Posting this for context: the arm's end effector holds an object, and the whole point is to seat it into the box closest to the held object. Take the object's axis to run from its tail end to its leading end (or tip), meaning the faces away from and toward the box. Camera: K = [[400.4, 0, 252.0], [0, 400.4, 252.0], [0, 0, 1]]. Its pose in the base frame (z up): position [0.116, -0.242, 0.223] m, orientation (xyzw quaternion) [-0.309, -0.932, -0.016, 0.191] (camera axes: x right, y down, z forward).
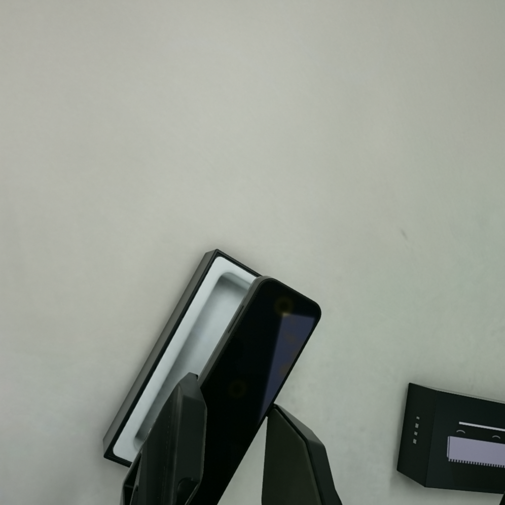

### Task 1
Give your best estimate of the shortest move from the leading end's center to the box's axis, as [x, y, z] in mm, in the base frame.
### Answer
[0.2, -0.1, 0.0]
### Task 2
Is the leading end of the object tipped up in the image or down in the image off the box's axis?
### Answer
up
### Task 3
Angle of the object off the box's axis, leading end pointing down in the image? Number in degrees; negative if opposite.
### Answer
-9
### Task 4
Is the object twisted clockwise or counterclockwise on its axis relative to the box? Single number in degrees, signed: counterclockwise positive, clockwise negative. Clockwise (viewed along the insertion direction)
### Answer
+1
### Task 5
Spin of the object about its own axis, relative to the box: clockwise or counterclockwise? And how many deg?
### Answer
1 deg counterclockwise
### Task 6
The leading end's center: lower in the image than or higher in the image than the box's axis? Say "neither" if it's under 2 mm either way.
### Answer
neither
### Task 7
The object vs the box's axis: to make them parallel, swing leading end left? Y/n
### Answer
yes
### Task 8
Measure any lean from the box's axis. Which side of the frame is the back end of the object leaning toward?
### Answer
Left
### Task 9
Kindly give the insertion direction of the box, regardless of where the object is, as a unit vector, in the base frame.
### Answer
[0.00, 0.00, -1.00]
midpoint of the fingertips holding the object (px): (233, 393)
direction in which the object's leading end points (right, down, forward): [-0.21, -0.06, 0.98]
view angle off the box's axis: 18 deg
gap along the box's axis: 34 mm
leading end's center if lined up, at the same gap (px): (229, 382)
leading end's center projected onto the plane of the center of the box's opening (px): (207, 366)
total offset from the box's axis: 0 mm
